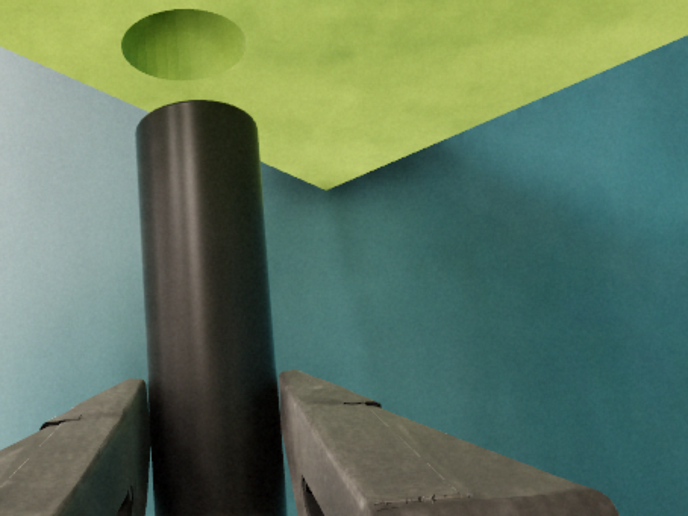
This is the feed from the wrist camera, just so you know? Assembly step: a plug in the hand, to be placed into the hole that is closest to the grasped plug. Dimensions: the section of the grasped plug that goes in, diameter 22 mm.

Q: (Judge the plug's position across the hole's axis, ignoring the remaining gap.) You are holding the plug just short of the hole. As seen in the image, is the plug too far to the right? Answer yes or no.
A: Yes
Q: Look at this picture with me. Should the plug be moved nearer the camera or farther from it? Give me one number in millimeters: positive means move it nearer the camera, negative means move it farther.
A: -3.3 mm
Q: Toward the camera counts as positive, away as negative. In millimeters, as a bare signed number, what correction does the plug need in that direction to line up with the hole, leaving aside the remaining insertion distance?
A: -3.3
